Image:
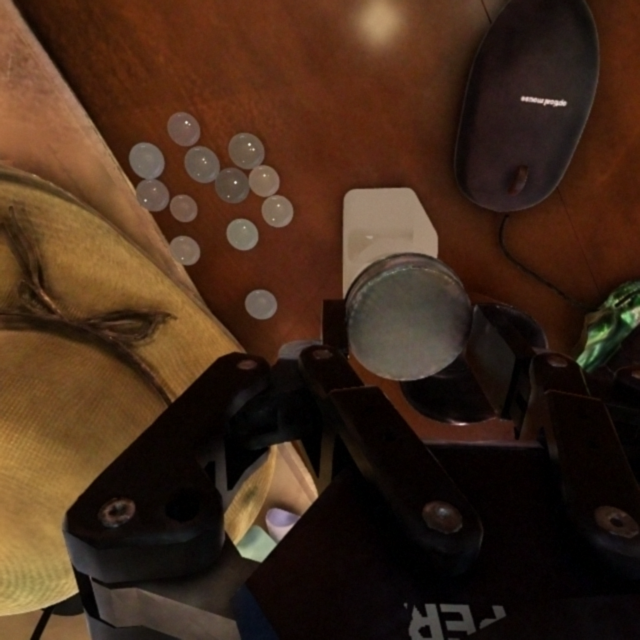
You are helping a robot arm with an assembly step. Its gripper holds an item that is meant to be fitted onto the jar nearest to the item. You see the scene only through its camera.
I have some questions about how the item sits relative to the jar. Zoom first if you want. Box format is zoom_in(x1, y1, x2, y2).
zoom_in(270, 150, 560, 440)
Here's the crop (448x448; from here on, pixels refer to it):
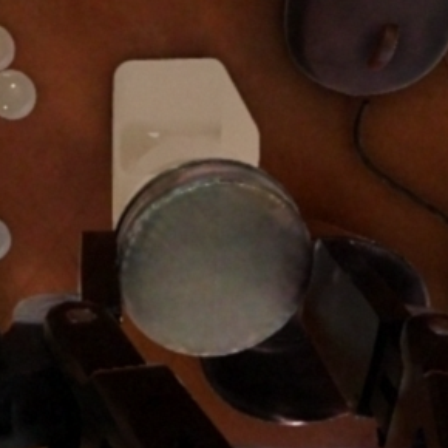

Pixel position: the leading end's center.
(206, 251)

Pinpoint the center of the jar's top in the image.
(191, 224)

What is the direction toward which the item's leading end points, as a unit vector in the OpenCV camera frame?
[-0.01, -0.43, 0.90]

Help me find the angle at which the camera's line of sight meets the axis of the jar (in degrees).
27

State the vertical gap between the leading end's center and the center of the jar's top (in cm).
3.17

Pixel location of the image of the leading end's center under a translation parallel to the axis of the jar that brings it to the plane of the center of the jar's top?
(192, 194)

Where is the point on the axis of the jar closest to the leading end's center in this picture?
(204, 283)

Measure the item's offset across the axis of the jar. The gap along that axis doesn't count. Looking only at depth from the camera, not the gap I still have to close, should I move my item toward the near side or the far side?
Toward the far side.

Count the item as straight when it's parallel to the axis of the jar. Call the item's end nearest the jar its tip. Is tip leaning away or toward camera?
away

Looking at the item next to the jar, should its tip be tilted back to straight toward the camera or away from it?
Its tip should be tilted back toward the camera.

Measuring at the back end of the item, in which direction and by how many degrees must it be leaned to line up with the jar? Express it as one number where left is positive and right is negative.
+4°

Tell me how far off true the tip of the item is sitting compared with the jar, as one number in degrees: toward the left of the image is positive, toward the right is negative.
4°

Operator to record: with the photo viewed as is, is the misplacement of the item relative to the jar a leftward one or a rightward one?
Rightward

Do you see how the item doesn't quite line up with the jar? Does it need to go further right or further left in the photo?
It needs to go further left.
